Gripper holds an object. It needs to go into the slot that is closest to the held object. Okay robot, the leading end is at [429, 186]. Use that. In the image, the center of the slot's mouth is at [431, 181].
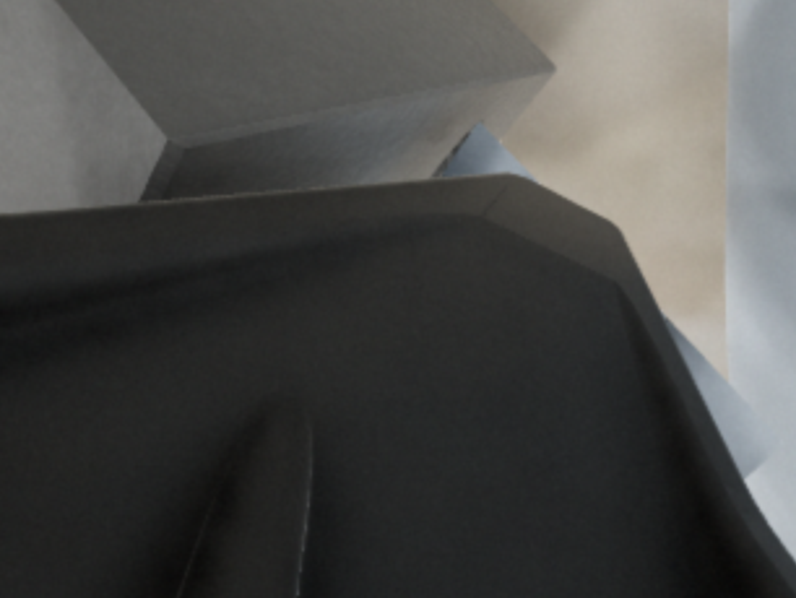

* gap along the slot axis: 2.5 mm
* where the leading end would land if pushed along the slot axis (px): [412, 168]

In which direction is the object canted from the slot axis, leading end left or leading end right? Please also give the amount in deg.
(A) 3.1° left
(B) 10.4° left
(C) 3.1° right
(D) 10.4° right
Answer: C

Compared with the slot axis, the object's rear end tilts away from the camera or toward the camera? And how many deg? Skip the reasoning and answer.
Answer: toward, 6.0°

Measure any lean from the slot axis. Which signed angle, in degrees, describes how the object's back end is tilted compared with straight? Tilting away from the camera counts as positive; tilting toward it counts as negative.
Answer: -6.0°

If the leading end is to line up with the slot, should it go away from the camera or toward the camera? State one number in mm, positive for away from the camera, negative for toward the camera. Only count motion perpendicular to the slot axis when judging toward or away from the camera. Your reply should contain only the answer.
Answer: 8.3

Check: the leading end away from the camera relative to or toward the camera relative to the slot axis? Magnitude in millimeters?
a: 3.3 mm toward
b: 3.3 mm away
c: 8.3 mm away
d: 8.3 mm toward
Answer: d

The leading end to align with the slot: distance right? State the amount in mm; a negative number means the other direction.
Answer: 0.5
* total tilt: 6.8°
